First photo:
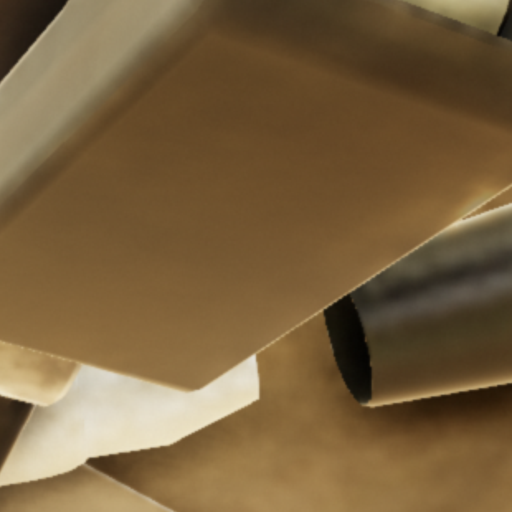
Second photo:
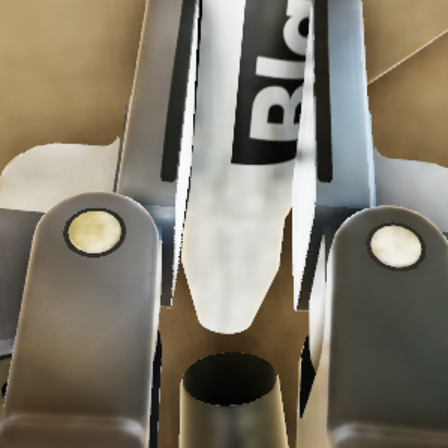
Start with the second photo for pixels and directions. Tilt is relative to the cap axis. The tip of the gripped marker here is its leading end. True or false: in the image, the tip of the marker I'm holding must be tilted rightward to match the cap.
True
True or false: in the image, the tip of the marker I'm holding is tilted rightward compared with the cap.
False
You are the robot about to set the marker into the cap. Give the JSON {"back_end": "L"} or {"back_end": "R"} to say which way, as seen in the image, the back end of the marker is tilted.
{"back_end": "R"}
